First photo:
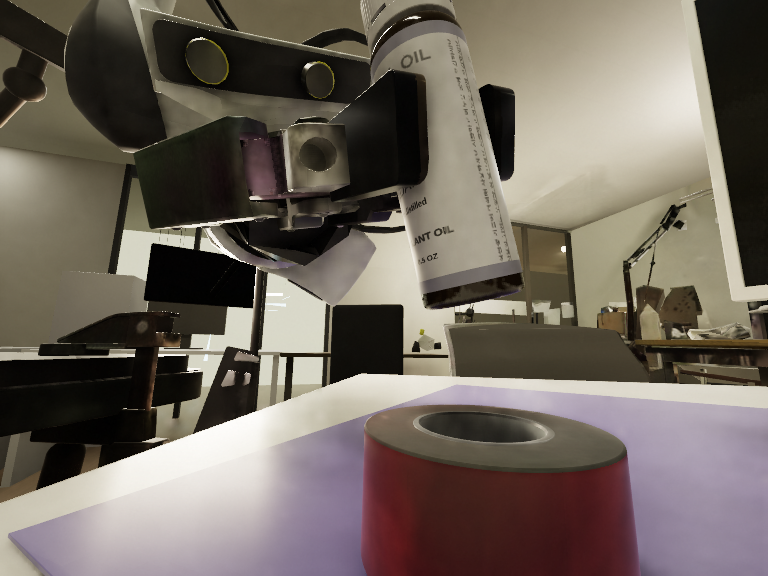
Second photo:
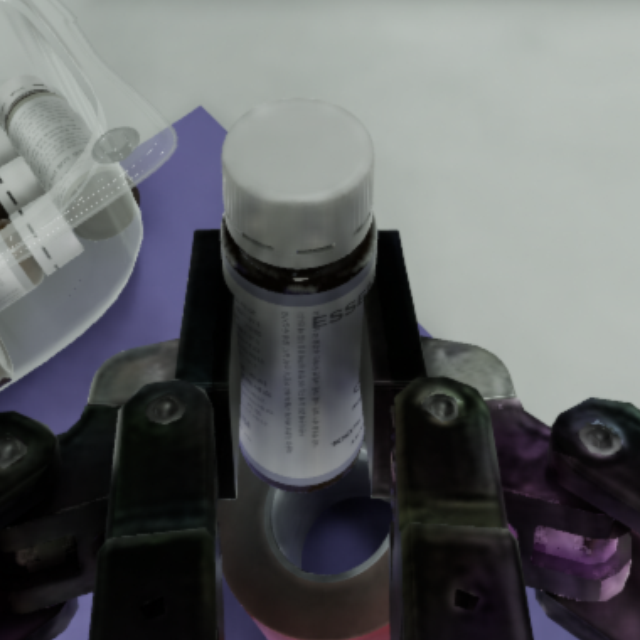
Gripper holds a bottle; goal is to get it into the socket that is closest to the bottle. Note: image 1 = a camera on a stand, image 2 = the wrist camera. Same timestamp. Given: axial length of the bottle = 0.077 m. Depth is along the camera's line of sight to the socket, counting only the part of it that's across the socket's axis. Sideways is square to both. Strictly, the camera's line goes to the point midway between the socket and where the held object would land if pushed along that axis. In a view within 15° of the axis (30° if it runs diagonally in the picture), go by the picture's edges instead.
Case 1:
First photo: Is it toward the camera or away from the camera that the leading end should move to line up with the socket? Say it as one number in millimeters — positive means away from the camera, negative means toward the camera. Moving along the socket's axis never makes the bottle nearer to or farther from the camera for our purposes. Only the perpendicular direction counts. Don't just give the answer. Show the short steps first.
The first photo: leading end at (473,300), socket at (478,424)
The second photo: leading end at (301,436), socket at (333,506)
Let g be the gap along the axis, d the offset away from the first photo's camera, and s the offset to the right in the first photo
s ≈ -0.2 mm
In the first photo it looks 26.8 mm out along the axis: 0.98 g + 0.22 d = 26.8
In the second photo it looks 0.9 mm across the axis (right is positive): -0.93 d - 0.38 s = 0.9
Solving: g = 27.5 mm, d = -0.9 mm
So: 0.9
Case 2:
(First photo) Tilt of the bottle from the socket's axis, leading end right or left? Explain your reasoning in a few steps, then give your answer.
Leading end at (473,300)
50 mm back along its center line: (426,98)
If it were straight, that would be at (467,109)
The difference has a component of 39.1 px left
At about 4.11 px/mm, that's 39.1 / 4.11 = 9.5 mm
Its upper end leans asin(9.5 / 50) = 11° that way, so its leading end points right
So: right
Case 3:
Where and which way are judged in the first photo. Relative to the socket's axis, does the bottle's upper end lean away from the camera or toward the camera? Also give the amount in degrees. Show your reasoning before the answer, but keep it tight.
Leading end at (473,300)
50 mm back along its center line: (426,98)
If it were straight, that would be at (467,109)
The difference has a component of 24.4 px toward the camera
At about 2.82 px/mm, that's 24.4 / 2.82 = 8.7 mm
Its upper end leans asin(8.7 / 50) = 10° that way, so its leading end points away from the camera
So: toward, 10°
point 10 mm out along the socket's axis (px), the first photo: (476,378)
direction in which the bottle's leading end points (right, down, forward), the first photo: [0.22, 0.98, -0.05]
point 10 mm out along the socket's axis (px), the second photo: (321,483)
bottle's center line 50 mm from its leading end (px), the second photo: (299,268)
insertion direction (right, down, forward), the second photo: [0.26, 0.73, 0.63]
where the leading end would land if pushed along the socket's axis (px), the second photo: (336,503)
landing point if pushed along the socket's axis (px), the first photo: (477,425)
